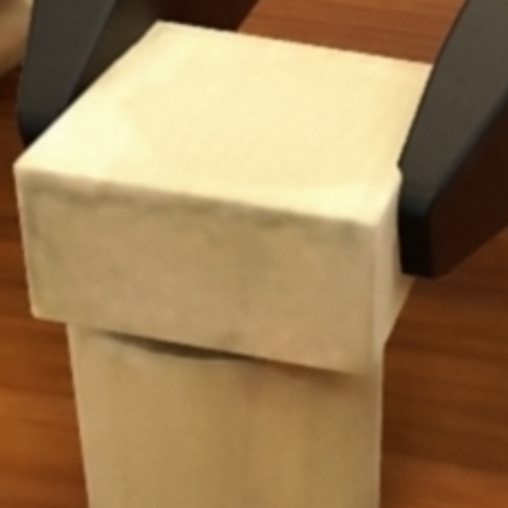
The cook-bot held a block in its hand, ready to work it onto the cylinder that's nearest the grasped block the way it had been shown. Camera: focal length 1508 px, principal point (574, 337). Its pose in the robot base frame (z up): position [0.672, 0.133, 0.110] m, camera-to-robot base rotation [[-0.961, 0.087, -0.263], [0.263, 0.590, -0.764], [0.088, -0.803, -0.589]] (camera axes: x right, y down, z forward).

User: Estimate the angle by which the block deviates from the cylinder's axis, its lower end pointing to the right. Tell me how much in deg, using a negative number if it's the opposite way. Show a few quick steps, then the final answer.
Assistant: Lower end at (256, 258)
10 mm back along its center line: (254, 161)
If it were straight, that would be at (252, 162)
The difference has a component of 2.1 px to the right
At about 11.83 px/mm, that's 2.1 / 11.83 = 0.2 mm
Its top leans asin(0.2 / 10) = 1° that way, so its lower end points to the left
Answer: -1
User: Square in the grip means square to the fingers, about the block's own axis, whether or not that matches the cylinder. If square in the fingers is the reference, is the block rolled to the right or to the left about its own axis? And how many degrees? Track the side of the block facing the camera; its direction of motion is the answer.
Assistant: 5° right
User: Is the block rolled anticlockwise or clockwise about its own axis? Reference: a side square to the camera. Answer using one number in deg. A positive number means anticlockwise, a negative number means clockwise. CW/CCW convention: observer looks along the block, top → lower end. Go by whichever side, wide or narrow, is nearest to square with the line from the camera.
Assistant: -19
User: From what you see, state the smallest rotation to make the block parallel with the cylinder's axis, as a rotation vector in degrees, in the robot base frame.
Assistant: [-1, 1, 0]
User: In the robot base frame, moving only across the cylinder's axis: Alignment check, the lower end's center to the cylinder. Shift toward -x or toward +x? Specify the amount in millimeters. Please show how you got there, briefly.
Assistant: Move to the right ≈ -2.7 mm, along [-1.00, 0.06, 0.00]
Move further from the camera ≈ 2.5 mm, along [-0.06, -1.00, 0.00]
x: -2.7 × -1.0 + 2.5 × -0.06 = 2.6 mm
Answer: 2.6 mm +x
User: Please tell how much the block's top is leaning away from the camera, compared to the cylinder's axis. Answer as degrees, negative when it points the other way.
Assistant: +1
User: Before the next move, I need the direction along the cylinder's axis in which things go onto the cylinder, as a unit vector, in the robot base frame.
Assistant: [0.00, 0.00, -1.00]
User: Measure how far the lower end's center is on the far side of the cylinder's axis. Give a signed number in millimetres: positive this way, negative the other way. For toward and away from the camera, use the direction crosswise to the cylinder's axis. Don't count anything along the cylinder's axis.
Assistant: -2.5
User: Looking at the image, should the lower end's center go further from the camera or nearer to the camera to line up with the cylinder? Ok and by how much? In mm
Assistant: 2.5 mm further
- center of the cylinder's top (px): (226, 263)
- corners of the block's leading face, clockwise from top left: (162, 158), (449, 206), (370, 380), (29, 320)
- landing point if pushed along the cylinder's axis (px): (257, 277)
